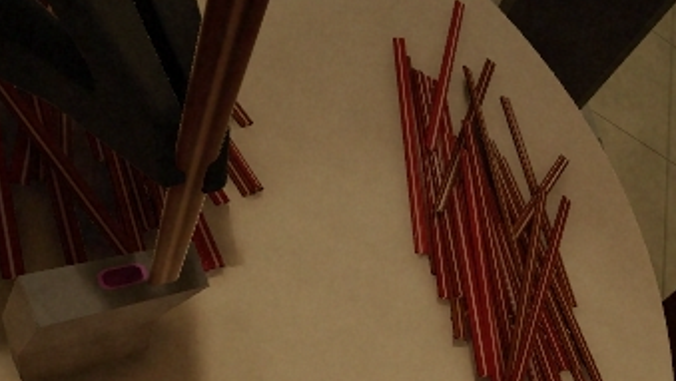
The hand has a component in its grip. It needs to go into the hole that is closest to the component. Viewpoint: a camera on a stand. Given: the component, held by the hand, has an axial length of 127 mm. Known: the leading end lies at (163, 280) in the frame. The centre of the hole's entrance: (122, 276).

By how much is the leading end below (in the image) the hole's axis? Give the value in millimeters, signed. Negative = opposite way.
0.5

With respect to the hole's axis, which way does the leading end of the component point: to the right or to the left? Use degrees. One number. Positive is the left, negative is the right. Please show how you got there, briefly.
Leading end at (163, 280)
50 mm back along its center line: (193, 168)
If it were straight, that would be at (249, 213)
The difference has a component of 57.7 px to the left
At about 7.07 px/mm, that's 57.7 / 7.07 = 8.2 mm
Its rear end leans asin(8.2 / 50) = 9° that way, so its leading end points to the right
So: -9

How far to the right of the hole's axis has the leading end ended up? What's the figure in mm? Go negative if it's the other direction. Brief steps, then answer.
Leading end at (163, 280), hole at (122, 276)
Gap along the axis ≈ 3.7 mm
Pushed straight in, it lands at (158, 283)
Its miss has a component of 36.3 px to the right
Scale that way ≈ 5.14 px/mm
Offset = 36.3 / 5.14 = 7.1 mm
So: 7.1

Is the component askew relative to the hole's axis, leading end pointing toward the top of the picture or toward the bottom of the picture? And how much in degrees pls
6° down
